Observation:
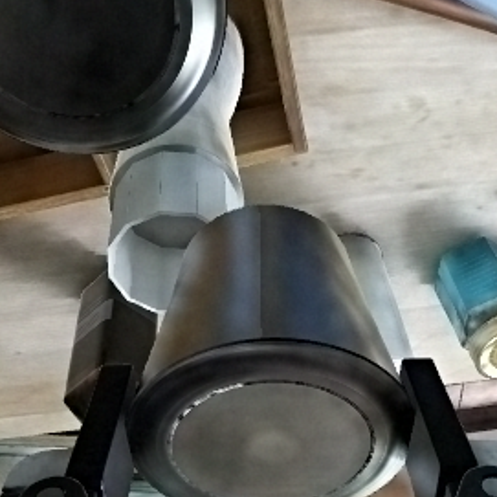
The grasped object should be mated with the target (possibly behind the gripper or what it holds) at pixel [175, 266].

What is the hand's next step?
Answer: Tilt the grasped object's back end 3.7° right, pivoting on its leading end. Shift the grasped object 27 mm left and 12 mm to the far side. Then push it straight on.
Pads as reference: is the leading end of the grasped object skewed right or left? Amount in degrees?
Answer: Right, 0.2°
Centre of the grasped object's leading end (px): (265, 275)
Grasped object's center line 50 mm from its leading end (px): (269, 412)
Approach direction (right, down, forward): [-0.09, -0.70, 0.71]
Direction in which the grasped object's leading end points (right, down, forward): [-0.03, -0.68, 0.73]
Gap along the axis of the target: 20 mm
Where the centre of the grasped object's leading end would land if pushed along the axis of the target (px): (260, 232)
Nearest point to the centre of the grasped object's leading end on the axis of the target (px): (174, 309)
